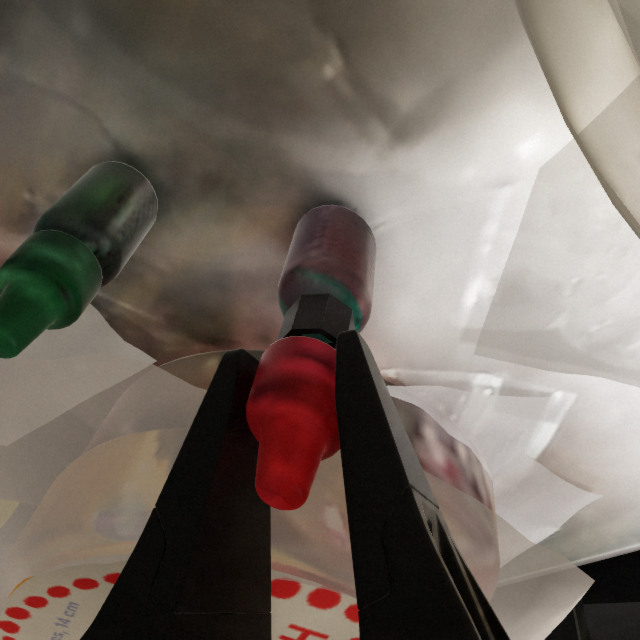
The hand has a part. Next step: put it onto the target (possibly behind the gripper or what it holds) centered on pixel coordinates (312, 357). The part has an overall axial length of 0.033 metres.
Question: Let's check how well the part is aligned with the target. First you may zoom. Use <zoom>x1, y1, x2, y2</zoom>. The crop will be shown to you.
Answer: <zoom>100, 240, 420, 560</zoom>
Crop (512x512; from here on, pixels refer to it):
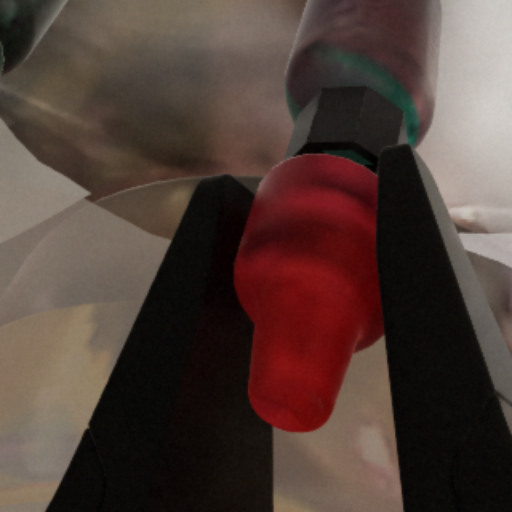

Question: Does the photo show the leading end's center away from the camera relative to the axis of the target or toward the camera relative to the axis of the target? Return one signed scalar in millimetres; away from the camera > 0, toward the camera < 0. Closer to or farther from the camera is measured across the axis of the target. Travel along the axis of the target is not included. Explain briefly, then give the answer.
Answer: Leading end at (331, 215), target at (339, 187)
Gap along the axis ≈ 4.0 mm
Pushed straight on, it lands at (336, 195)
Its miss has a component of 8.5 px away from the camera
Scale that way ≈ 5.38 px/mm
Offset = 8.5 / 5.38 = 1.6 mm
Answer: 1.6

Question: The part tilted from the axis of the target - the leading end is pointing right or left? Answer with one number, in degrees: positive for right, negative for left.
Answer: 1

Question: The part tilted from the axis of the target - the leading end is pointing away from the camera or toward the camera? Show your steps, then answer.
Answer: If it were straight, the part would be seen about 43° from end-on
It's seen about 40° from end-on
Its tail end leans 43 - 40 = 3° toward the camera, so its leading end points away from the camera
Answer: Away

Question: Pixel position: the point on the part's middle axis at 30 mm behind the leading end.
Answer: (284, 384)

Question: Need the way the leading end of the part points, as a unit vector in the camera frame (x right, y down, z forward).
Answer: [0.16, -0.54, 0.82]

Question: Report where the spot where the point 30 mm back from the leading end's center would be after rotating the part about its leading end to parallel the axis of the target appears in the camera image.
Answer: (287, 396)
